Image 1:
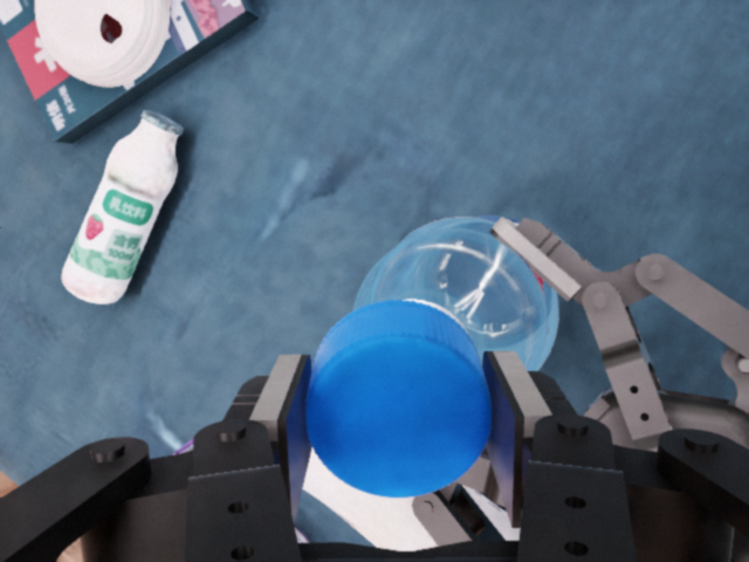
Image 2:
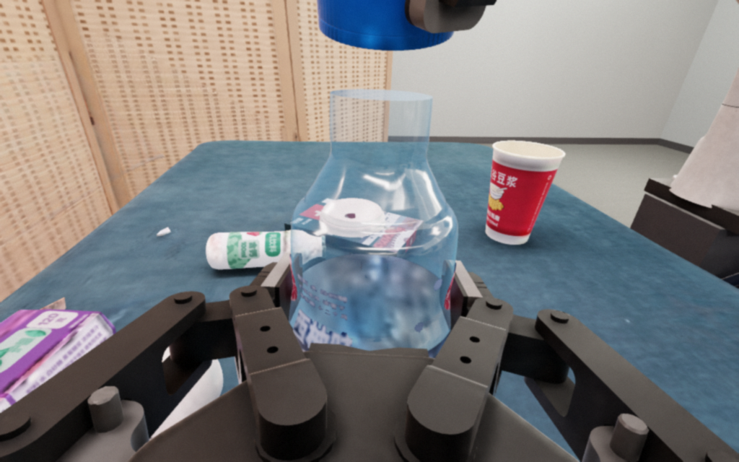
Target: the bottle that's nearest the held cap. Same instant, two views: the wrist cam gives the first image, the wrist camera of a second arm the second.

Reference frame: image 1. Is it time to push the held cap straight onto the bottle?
Not yet. Swing the held cap's back end 14.5 deg left and 11.9 deg up in the image, pivoting on its leading end. Then slide it straight on.
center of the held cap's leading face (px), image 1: [397, 378]
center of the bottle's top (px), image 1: [413, 361]
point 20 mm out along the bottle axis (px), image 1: [395, 381]
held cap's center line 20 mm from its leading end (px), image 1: [398, 421]
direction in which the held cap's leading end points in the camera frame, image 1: [0.02, -0.33, 0.94]
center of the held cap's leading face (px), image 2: [386, 26]
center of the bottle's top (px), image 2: [381, 93]
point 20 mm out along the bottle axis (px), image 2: [384, 22]
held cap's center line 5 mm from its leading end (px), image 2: [387, 7]
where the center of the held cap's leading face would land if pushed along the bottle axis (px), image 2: [383, 93]
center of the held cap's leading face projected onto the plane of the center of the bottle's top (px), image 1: [413, 359]
